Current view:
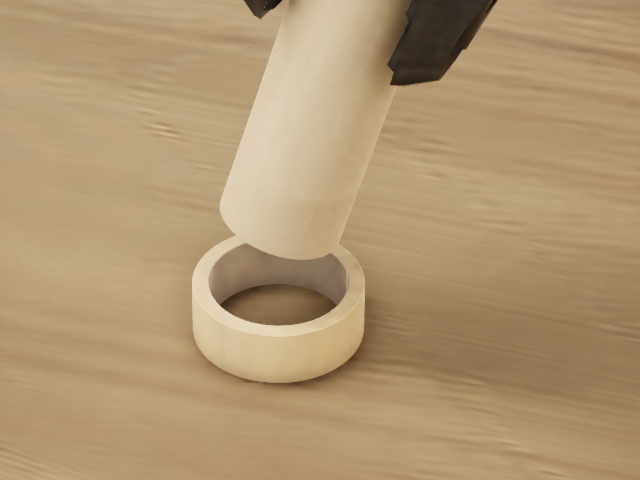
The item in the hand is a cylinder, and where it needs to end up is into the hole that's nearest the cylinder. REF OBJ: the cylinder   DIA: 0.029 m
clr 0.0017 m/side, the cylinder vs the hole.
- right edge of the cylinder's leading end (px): (339, 236)
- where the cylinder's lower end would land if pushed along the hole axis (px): (279, 280)
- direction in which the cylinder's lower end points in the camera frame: [-0.29, 0.79, 0.53]

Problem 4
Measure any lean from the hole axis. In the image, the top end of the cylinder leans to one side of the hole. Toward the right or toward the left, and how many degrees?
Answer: Toward the right, 16.5°

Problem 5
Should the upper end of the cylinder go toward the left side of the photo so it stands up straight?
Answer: Yes
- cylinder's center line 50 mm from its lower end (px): (344, 41)
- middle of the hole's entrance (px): (278, 280)

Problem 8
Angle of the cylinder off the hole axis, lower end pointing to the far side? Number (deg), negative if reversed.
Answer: -3.7

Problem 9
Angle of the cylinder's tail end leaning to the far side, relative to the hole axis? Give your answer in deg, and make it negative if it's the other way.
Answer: 3.7
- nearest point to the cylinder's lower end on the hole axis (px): (278, 221)
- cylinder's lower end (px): (279, 222)
